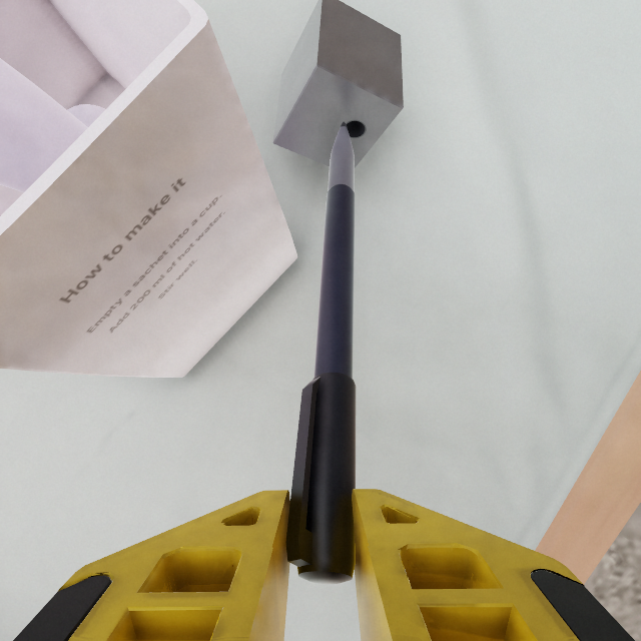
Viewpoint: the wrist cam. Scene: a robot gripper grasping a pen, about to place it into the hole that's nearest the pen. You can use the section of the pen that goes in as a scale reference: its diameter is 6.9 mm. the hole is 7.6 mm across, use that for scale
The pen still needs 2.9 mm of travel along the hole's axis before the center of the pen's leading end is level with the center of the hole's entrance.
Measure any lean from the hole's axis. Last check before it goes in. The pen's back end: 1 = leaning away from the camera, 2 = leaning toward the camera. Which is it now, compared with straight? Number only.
2
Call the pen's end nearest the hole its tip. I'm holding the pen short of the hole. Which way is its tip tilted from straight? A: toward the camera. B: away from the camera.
B
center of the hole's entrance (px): [354, 129]
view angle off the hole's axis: 41.9 degrees
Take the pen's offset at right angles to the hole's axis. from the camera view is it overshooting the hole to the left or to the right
to the left
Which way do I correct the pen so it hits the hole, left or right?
right
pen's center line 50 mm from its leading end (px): [339, 213]
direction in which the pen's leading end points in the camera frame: [0.05, -0.79, 0.61]
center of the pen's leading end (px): [343, 122]
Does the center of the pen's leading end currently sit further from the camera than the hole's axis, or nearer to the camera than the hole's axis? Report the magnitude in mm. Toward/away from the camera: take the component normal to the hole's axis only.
nearer, 6 mm
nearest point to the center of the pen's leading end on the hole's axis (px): [354, 135]
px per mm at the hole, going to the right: 2.7
